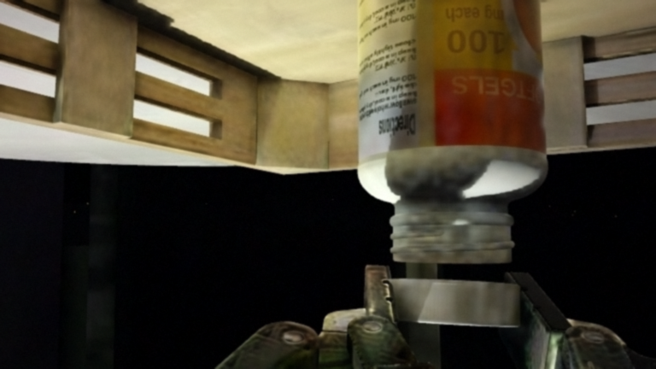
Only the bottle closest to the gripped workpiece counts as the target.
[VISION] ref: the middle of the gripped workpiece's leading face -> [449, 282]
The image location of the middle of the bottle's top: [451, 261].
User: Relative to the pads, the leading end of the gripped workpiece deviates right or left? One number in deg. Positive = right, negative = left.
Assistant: 0
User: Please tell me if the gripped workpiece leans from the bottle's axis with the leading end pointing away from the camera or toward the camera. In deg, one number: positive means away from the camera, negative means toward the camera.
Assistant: +6
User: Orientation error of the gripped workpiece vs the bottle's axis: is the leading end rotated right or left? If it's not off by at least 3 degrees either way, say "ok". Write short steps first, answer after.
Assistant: Leading end at [449, 282]
10 mm back along its center line: [449, 317]
If it were straight, that would be at [450, 316]
The difference has a component of 0.7 px left
At about 3.45 px/mm, that's 0.7 / 3.45 = 0.2 mm
Its back end leans asin(0.2 / 10) = 1° that way, so its leading end points right
So: ok
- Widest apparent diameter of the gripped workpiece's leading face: 137 px
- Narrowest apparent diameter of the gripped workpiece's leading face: 6 px
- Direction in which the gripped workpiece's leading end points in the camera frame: [0.05, -0.98, 0.21]
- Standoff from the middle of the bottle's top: 6.4 mm
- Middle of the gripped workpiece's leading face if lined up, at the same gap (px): [451, 282]
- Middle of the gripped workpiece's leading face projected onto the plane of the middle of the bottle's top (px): [449, 261]
